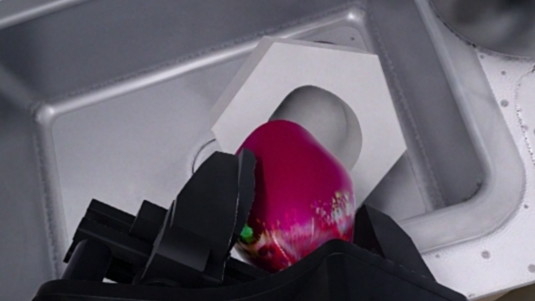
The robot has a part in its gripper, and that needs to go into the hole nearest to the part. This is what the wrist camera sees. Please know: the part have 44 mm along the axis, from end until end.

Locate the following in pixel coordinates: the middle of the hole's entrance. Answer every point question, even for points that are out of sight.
(312, 139)
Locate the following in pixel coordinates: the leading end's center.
(286, 184)
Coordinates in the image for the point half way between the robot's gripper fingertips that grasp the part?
(290, 212)
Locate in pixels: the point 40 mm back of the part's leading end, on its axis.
(289, 260)
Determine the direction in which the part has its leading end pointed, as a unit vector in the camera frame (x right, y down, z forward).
[0.00, -0.54, 0.84]
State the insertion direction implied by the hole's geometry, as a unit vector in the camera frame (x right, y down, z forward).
[-0.14, -0.39, 0.91]
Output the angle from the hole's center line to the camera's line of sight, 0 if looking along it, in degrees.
19°
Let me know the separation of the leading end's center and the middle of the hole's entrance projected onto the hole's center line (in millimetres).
59.9 mm
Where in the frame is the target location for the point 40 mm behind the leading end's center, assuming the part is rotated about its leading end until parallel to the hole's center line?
(313, 236)
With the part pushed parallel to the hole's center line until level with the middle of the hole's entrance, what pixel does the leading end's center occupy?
(263, 137)
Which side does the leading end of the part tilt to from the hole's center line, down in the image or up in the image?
up
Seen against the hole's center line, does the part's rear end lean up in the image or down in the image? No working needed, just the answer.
down
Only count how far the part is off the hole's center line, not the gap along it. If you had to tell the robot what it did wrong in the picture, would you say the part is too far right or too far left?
I'd say it's too far left.
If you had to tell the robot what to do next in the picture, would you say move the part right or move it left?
I'd say move it right.
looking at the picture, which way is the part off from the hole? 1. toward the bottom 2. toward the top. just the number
2
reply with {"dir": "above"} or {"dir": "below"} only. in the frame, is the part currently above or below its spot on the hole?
{"dir": "above"}
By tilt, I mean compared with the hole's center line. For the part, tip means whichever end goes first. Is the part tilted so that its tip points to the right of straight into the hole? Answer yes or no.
yes
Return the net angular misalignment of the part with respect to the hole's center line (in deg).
13°
